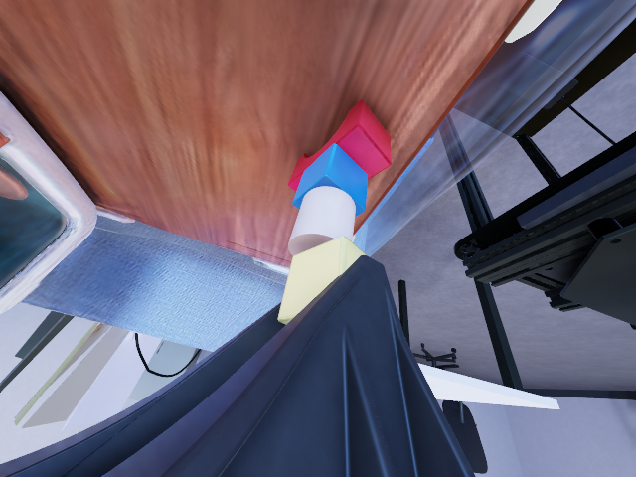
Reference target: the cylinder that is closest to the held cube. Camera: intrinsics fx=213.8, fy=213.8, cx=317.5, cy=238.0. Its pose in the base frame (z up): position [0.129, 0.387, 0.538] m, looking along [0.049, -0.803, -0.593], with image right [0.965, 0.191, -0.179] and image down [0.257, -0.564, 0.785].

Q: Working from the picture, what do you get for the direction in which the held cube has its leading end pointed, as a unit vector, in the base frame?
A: [-0.05, -0.01, -1.00]
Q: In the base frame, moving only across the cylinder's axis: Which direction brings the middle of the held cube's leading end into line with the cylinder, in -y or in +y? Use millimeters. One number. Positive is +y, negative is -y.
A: -1.7
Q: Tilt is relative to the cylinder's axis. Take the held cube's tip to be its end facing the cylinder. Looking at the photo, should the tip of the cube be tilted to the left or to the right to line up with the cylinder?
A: To the right.
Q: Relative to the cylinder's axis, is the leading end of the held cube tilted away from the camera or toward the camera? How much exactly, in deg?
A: Away, 0.5 deg
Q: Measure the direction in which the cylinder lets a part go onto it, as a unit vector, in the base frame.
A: [0.00, 0.00, -1.00]
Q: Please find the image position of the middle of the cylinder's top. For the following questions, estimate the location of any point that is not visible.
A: (318, 253)
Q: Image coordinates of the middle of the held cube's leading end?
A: (338, 263)
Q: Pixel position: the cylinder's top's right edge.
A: (350, 259)
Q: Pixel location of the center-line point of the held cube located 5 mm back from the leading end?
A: (337, 273)
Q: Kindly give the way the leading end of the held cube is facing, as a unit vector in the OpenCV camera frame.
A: [0.13, -0.79, 0.60]
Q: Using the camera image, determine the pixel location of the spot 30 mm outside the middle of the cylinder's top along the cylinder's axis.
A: (304, 320)
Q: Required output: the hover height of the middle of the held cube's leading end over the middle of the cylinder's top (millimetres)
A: 3.4 mm
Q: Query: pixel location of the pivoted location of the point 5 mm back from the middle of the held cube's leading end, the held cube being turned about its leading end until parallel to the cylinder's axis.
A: (337, 273)
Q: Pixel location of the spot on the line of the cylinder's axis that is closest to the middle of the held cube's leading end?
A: (317, 259)
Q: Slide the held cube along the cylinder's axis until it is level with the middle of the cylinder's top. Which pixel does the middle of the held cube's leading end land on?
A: (339, 256)
